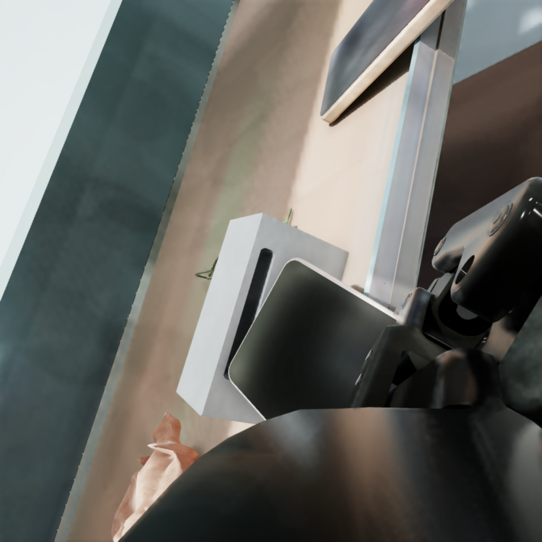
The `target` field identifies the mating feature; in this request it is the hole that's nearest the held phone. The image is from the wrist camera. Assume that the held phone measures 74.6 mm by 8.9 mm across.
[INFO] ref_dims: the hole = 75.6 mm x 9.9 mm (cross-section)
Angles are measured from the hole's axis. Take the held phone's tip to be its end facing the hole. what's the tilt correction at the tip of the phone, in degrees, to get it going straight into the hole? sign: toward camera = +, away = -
-17°

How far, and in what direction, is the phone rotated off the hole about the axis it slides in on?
2 degrees clockwise

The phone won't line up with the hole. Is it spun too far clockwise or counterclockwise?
It's spun 2° too far clockwise.

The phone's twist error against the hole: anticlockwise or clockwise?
The twist error is clockwise.

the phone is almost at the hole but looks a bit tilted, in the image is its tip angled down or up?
its tip is angled up.

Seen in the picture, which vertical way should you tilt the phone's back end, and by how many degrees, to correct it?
Up, 19°
